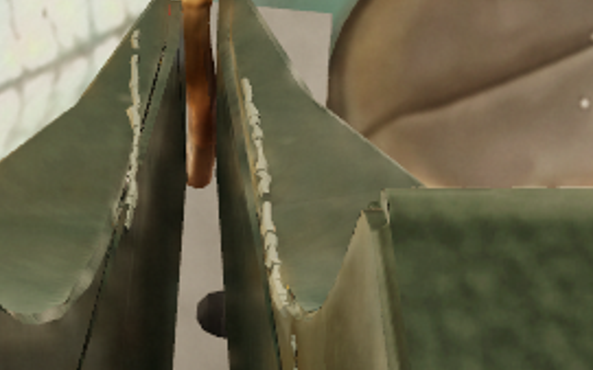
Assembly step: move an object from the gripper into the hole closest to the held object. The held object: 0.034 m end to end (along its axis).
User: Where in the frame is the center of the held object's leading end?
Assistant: [197, 177]
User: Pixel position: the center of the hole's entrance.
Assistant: [226, 314]
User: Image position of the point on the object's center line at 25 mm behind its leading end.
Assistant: [198, 21]
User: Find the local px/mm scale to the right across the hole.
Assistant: 8.0
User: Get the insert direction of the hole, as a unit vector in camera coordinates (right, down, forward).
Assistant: [-0.04, 0.75, 0.66]
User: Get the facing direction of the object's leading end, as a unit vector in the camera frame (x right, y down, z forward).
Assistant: [-0.02, 0.76, 0.64]
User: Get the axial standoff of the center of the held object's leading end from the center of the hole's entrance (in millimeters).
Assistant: 23 mm
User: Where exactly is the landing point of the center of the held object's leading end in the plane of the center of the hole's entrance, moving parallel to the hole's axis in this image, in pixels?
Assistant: [193, 294]
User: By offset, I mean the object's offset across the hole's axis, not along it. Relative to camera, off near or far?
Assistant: Far
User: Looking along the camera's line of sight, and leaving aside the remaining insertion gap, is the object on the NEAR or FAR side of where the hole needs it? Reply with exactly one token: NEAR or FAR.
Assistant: FAR
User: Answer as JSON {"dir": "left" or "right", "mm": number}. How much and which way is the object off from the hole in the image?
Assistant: {"dir": "left", "mm": 4}
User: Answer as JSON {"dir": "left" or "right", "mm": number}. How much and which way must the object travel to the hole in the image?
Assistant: {"dir": "right", "mm": 4}
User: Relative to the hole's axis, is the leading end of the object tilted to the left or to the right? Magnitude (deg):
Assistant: right, 1.1°
